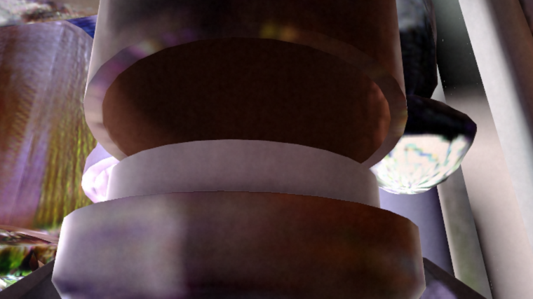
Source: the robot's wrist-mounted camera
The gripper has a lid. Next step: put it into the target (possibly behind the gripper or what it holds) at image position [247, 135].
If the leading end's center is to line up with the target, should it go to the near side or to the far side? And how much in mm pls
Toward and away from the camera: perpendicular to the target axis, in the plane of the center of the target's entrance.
6 mm to the near side
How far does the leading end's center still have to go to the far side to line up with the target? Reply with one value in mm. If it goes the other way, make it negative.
-6
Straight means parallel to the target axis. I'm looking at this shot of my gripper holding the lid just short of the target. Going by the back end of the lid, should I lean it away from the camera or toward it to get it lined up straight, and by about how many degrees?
Toward the camera, 7°
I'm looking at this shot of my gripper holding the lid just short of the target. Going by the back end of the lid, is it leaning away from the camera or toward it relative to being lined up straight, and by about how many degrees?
Away from the camera, 7°
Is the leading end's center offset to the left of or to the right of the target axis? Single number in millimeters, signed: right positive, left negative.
0
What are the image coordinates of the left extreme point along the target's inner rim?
(105, 131)
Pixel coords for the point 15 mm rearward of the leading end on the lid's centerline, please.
(243, 250)
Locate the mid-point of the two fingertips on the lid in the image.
(241, 277)
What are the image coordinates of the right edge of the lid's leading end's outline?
(373, 194)
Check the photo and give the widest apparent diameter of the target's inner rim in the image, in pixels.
288
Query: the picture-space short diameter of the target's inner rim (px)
154
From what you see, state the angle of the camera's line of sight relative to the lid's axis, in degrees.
73
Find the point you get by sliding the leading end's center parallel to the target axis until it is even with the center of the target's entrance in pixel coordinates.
(246, 145)
